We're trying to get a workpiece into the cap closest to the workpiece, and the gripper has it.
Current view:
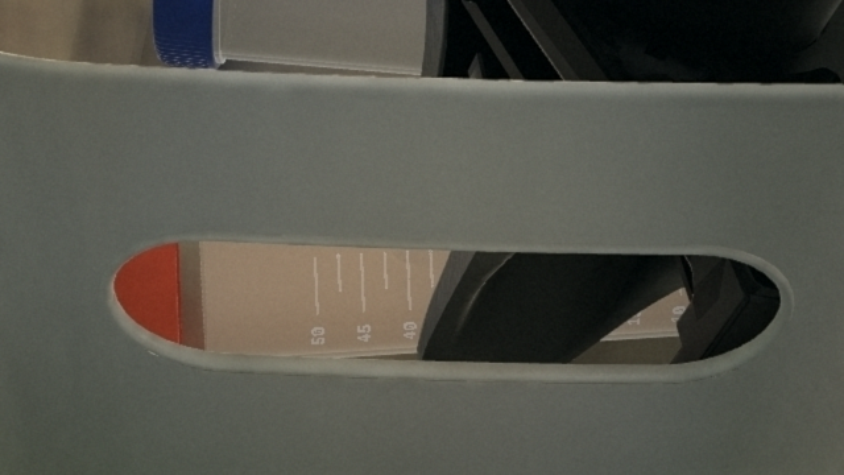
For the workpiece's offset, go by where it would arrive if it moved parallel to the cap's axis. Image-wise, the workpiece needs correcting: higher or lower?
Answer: Higher

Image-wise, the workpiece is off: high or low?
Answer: Low
